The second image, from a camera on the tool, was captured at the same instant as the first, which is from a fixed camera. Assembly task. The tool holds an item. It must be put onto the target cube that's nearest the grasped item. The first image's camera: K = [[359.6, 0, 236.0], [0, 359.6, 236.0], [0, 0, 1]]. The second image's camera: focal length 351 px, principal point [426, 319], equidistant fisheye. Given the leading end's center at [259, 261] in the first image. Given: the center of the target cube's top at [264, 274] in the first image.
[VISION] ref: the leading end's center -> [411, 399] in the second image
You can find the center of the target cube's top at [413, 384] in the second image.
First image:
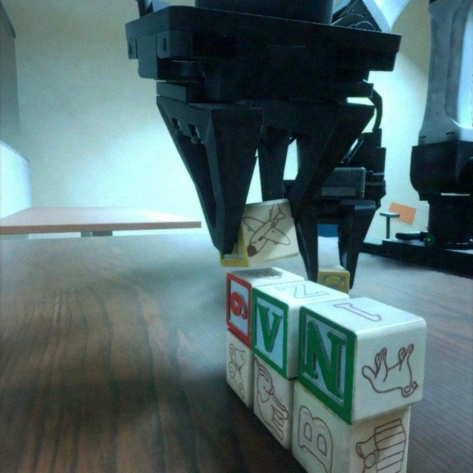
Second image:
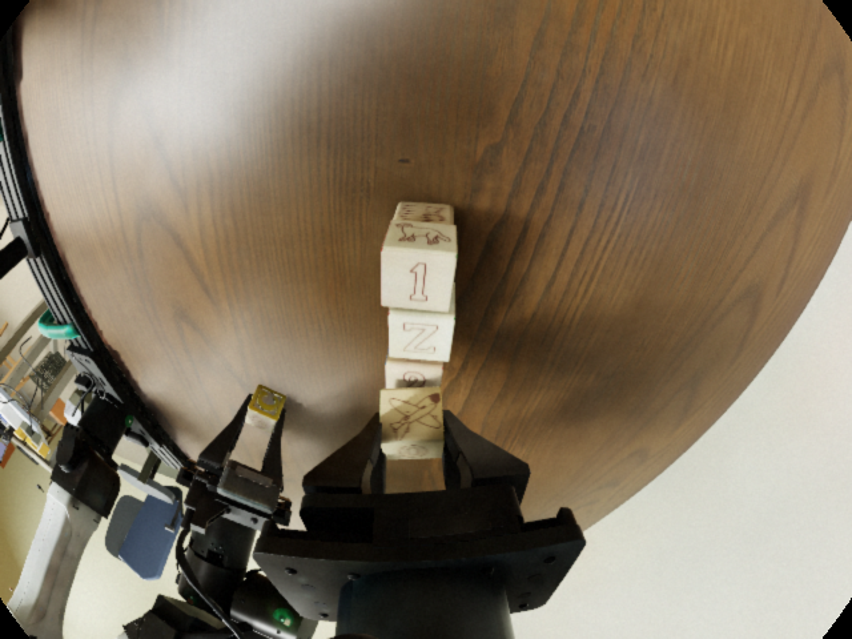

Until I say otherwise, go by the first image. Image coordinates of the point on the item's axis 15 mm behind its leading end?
[254, 233]
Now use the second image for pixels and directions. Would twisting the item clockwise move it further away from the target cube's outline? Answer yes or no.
No
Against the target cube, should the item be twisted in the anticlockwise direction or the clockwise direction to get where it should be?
clockwise
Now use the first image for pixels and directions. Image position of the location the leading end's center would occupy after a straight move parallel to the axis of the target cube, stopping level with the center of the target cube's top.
[259, 271]
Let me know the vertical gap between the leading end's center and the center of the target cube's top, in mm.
5
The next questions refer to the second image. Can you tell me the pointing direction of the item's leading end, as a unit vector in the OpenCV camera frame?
[-0.04, -0.77, 0.64]
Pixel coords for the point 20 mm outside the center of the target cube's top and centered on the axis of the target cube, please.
[409, 415]
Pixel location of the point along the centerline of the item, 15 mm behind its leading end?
[412, 424]
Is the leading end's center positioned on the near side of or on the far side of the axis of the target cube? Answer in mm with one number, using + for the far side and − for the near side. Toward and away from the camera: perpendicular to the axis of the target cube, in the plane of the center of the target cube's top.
6
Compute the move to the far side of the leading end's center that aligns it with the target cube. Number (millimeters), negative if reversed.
-6
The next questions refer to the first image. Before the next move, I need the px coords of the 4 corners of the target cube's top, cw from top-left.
[226, 270], [275, 266], [305, 277], [250, 283]
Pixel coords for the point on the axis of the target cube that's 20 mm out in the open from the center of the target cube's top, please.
[265, 235]
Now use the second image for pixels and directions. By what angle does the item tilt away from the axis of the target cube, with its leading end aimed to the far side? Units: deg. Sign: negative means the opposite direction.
-9.6
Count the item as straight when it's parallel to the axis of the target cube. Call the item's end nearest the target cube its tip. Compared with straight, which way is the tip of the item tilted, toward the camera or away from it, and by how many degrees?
Toward the camera, 9.6°
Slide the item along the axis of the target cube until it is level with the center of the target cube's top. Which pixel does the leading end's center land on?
[412, 391]
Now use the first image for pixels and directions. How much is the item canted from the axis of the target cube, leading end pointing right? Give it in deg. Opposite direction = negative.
10.3
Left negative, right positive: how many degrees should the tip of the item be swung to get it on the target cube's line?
-10.3°
